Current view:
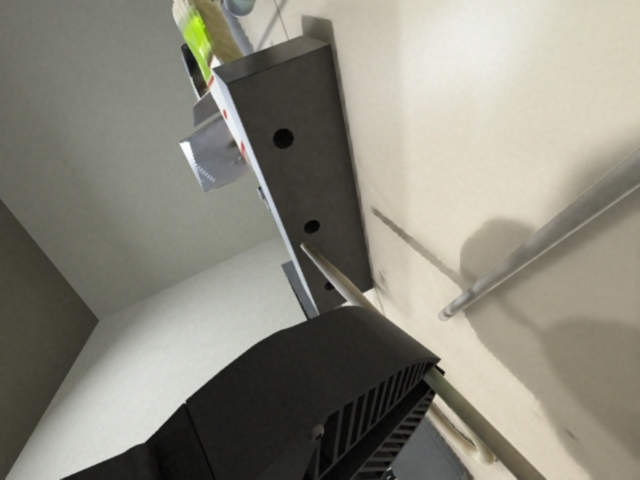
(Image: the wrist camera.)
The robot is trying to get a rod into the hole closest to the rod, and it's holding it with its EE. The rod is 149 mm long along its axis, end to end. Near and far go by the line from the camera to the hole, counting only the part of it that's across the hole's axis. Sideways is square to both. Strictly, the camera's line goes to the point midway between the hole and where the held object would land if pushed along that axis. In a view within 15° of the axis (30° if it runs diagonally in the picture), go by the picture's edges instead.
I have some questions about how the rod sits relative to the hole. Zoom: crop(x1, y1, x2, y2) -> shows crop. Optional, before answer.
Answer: crop(240, 180, 360, 300)
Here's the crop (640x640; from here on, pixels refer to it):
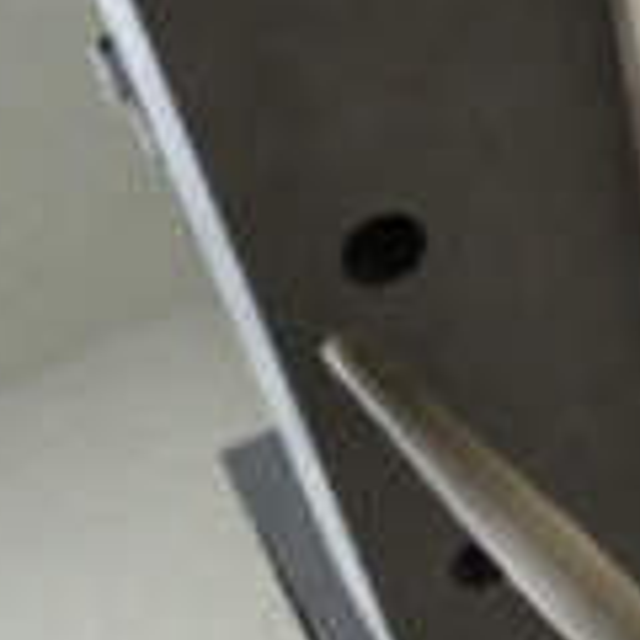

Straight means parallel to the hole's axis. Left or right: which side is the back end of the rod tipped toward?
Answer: Right

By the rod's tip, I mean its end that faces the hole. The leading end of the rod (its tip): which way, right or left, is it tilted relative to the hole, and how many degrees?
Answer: Left, 7°

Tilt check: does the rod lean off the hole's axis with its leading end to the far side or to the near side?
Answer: far side
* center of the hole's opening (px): [384, 250]
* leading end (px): [343, 347]
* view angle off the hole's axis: 42°
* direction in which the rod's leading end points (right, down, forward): [-0.47, -0.44, 0.77]
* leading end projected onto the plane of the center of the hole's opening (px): [304, 287]
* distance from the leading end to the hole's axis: 8.8 mm
